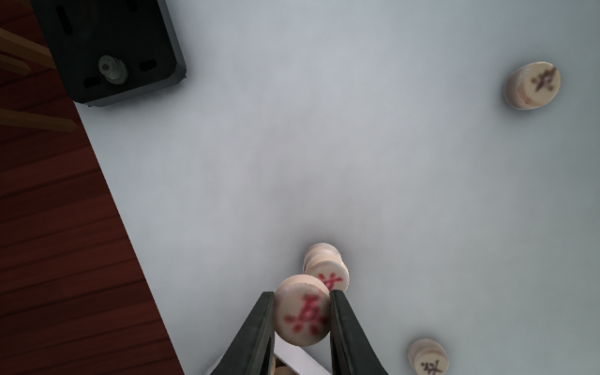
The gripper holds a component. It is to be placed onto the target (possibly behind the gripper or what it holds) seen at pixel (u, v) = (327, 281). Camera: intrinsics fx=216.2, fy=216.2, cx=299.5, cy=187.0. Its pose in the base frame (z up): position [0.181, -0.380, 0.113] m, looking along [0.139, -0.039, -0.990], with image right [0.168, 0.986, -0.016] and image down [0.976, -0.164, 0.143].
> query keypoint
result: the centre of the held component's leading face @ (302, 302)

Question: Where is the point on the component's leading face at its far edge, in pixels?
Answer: (305, 332)

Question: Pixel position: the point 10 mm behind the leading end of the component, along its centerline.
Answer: (302, 315)

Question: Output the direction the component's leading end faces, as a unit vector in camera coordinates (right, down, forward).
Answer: [0.03, 0.03, 1.00]

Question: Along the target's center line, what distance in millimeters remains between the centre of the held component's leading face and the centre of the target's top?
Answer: 30.6 mm

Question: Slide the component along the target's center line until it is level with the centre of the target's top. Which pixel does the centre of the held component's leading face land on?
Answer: (302, 267)

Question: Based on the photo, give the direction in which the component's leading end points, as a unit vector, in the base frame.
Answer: [0.17, -0.02, -0.99]

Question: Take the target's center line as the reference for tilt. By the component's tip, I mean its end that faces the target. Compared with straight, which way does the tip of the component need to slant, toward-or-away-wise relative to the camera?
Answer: Toward the camera

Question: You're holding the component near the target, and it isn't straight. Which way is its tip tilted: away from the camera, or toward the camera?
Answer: away

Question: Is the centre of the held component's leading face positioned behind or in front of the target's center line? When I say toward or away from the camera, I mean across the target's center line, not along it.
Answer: in front

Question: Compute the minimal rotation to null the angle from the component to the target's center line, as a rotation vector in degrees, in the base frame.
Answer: [1, 10, 0]

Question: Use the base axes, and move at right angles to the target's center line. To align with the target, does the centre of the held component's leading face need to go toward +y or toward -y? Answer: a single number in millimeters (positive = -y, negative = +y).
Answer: -12.9
